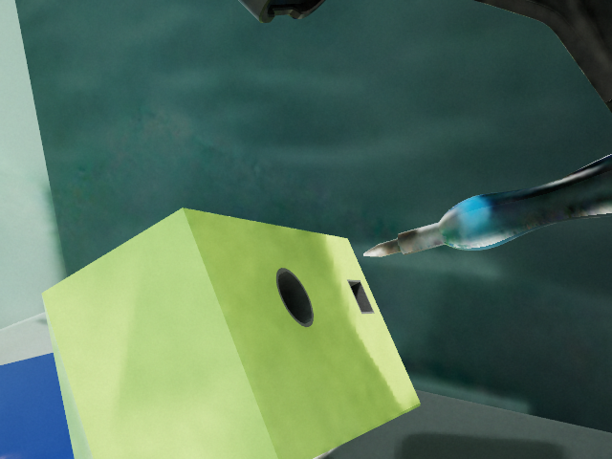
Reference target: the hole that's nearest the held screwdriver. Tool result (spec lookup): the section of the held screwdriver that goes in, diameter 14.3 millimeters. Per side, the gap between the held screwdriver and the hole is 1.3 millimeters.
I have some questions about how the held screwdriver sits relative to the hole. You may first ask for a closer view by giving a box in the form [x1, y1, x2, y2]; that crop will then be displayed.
[230, 100, 560, 430]
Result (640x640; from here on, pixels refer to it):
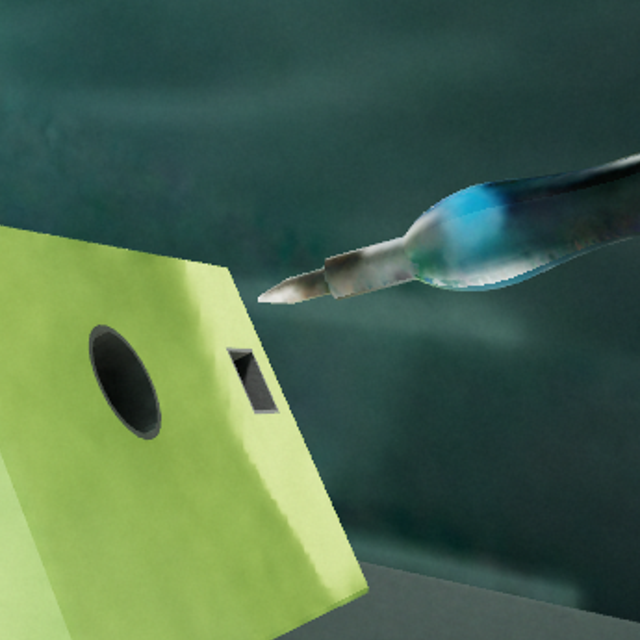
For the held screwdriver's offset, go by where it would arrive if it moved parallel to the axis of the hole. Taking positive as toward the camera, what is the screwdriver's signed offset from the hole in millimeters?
+1.1 mm
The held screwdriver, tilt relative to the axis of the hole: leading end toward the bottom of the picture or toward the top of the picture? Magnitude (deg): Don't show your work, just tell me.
up, 12°
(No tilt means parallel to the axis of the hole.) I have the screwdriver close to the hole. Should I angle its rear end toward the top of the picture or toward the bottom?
Top
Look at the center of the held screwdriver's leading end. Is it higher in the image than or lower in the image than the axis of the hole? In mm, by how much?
higher, 1.8 mm
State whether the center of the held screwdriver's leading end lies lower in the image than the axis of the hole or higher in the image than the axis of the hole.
higher
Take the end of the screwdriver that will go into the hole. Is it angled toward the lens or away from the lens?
Away from the lens
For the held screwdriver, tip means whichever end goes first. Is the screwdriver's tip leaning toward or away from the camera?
It's leaning away from the camera.
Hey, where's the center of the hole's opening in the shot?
(125, 381)
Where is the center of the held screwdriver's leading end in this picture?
(258, 299)
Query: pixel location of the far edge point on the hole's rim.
(144, 371)
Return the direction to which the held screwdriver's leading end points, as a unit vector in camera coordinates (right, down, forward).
[-0.89, 0.26, 0.38]
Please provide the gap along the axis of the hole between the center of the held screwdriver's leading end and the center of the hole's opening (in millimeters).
25.2 mm
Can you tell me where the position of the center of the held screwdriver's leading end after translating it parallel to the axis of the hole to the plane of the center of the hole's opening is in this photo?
(117, 372)
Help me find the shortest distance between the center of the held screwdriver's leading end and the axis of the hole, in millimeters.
2.1 mm
